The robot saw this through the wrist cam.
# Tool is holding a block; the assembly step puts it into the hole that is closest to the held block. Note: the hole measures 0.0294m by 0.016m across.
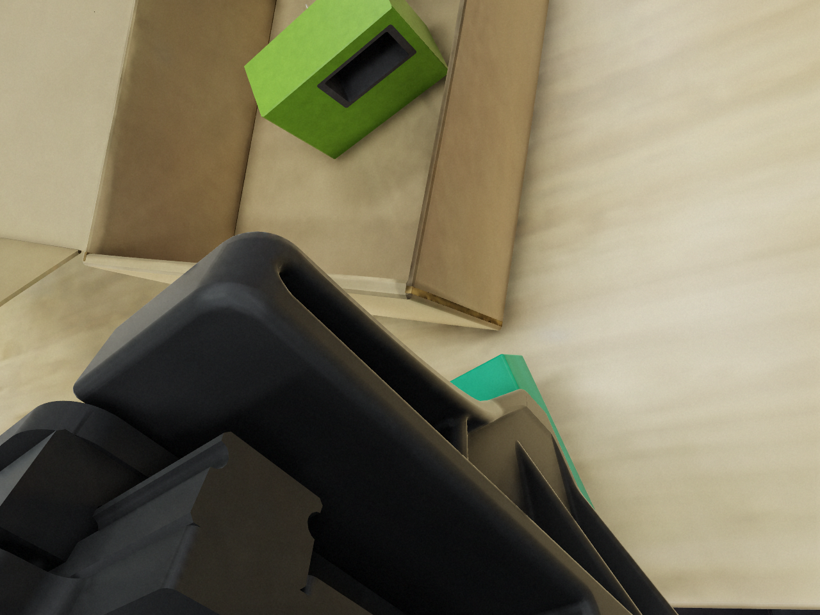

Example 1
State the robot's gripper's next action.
Roll the block 4° clockwise, as seen from its tail end. Shift the block 8.3 mm right and 3.3 mm away from the camera. Then push it straight in.

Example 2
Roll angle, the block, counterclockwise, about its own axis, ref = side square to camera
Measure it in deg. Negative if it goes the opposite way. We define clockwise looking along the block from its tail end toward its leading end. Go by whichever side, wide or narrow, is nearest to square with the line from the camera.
24

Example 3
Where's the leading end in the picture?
(472, 374)

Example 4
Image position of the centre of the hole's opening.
(367, 69)

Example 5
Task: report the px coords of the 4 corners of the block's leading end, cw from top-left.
(421, 395), (502, 352), (522, 354), (446, 393)

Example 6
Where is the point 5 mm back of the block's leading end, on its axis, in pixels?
(478, 390)

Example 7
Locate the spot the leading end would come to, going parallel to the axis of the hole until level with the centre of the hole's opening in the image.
(343, 72)

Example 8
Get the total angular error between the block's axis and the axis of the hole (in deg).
1
